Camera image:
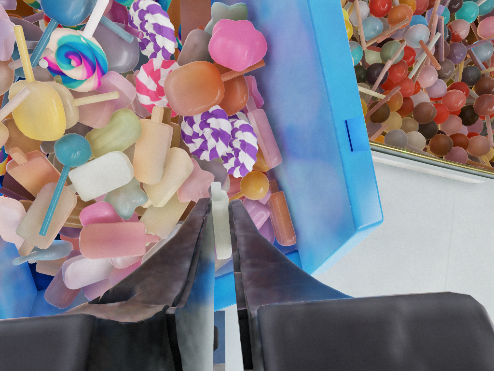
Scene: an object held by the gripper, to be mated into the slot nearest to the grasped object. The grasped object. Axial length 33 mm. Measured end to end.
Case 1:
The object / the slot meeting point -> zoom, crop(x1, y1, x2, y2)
crop(60, 71, 360, 371)
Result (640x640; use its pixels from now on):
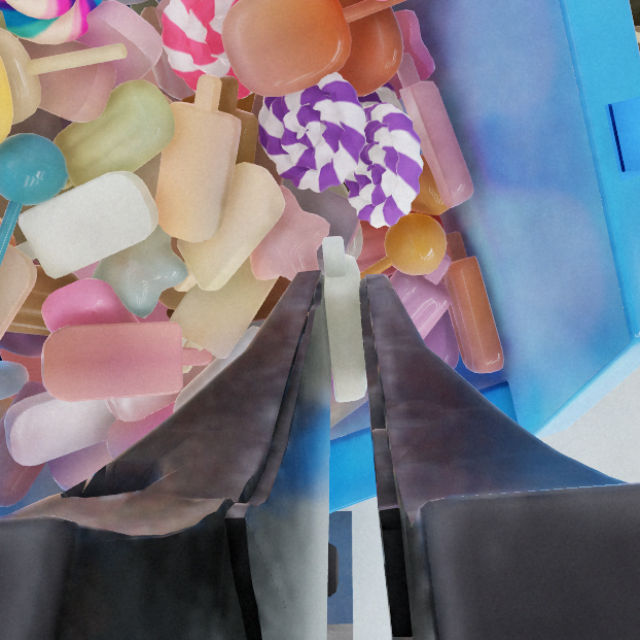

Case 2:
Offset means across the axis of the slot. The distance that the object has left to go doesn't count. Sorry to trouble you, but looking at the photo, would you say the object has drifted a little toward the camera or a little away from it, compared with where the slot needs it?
toward

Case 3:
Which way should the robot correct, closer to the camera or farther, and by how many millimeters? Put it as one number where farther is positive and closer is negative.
+5.2 mm

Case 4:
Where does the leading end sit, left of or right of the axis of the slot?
Right

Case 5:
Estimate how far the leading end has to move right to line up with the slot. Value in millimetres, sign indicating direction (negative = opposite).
-5.5

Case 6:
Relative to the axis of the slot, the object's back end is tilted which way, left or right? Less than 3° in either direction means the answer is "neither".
Left

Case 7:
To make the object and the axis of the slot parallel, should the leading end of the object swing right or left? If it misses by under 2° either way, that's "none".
Left

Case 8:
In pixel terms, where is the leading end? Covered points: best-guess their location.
(351, 387)

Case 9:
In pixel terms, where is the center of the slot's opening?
(324, 569)

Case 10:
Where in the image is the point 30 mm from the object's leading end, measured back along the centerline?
(339, 252)

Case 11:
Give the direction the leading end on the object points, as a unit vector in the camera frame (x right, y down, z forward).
[0.04, 0.86, 0.51]

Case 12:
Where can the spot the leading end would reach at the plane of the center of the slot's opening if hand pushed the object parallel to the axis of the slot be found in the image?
(348, 588)

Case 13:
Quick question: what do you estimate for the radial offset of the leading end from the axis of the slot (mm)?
7.6 mm
